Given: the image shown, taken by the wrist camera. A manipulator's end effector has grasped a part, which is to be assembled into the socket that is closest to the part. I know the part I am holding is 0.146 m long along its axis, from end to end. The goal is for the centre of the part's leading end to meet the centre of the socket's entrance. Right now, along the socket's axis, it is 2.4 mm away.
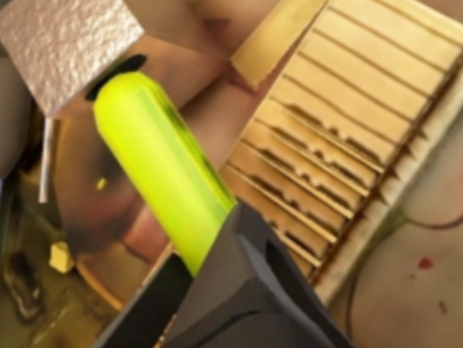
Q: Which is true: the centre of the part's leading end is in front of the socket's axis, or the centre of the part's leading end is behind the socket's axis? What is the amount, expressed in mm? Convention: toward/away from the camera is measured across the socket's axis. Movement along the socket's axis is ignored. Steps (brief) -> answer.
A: Leading end at [113, 83], socket at [116, 78]
Gap along the axis ≈ 2.4 mm
Pushed straight in, it lands at [109, 77]
Its miss has a component of 4.0 px toward the viewer
Scale that way ≈ 1.05 px/mm
Offset = 4.0 / 1.05 = 3.8 mm
Final answer: 3.8 mm in front
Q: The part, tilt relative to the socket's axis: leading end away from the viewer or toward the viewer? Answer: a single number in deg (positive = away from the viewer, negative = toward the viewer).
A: 1
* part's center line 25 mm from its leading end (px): [155, 146]
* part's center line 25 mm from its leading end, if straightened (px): [155, 147]
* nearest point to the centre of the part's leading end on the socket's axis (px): [120, 84]
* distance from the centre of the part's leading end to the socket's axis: 4.2 mm
